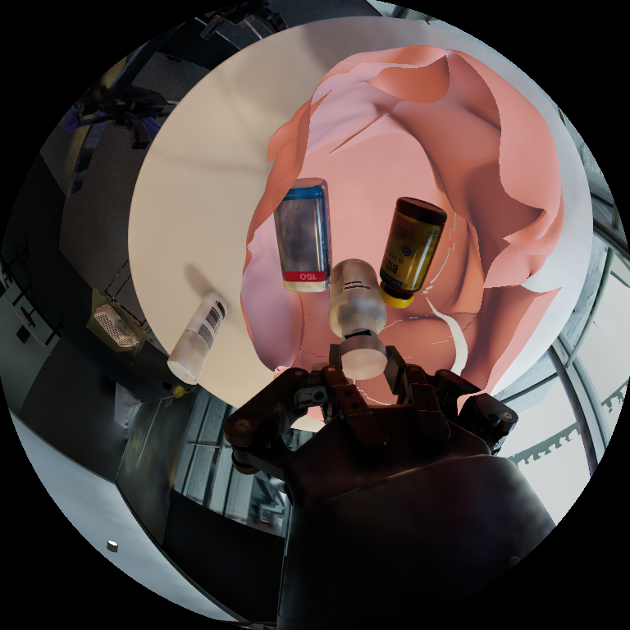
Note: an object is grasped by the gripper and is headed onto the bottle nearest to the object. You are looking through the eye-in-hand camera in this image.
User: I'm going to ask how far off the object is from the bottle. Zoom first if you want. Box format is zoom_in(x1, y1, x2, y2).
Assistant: zoom_in(300, 290, 400, 390)
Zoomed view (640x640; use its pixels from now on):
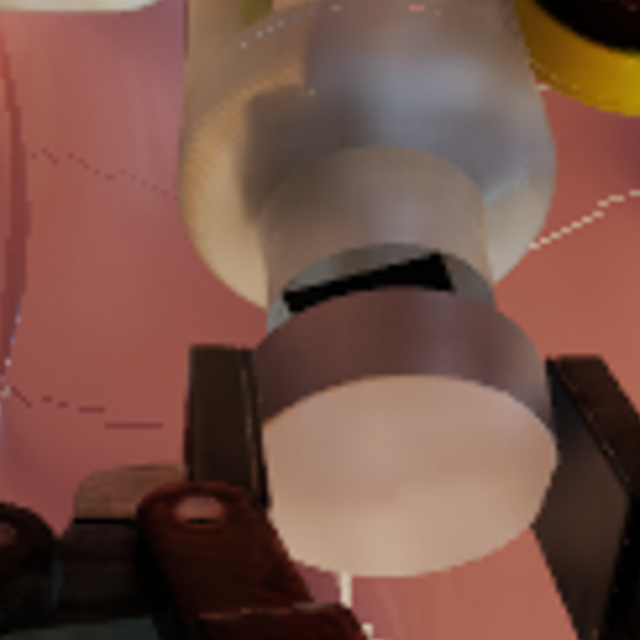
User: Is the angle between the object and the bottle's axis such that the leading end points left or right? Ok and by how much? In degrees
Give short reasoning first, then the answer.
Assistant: Leading end at [390, 401]
10 mm back along its center line: [395, 465]
If it were straight, that would be at [396, 468]
The difference has a component of 1.0 px left
At about 8.45 px/mm, that's 1.0 / 8.45 = 0.1 mm
Its back end leans asin(0.1 / 10) = 1° that way, so its leading end points right
Final answer: right, 1 degree
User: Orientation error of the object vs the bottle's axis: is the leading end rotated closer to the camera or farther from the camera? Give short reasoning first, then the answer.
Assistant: If it were straight, the object would be seen about 53° from end-on
It's seen about 49° from end-on
Its back end leans 53 - 49 = 4° closer to the camera, so its leading end points farther from the camera
Final answer: farther
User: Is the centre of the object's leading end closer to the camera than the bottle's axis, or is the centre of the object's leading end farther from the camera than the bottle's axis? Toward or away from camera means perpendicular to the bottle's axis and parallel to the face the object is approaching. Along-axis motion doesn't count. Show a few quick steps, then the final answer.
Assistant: Leading end at [390, 401], bottle at [382, 324]
Gap along the axis ≈ 13.9 mm
Pushed straight on, it lands at [382, 314]
Its miss has a component of 9.7 px closer to the camera
Scale that way ≈ 5.03 px/mm
Offset = 9.7 / 5.03 = 1.9 mm
Final answer: closer
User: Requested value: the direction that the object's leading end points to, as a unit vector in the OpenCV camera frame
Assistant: [0.09, -0.63, 0.77]
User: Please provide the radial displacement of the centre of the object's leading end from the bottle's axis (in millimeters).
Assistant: 1.9 mm
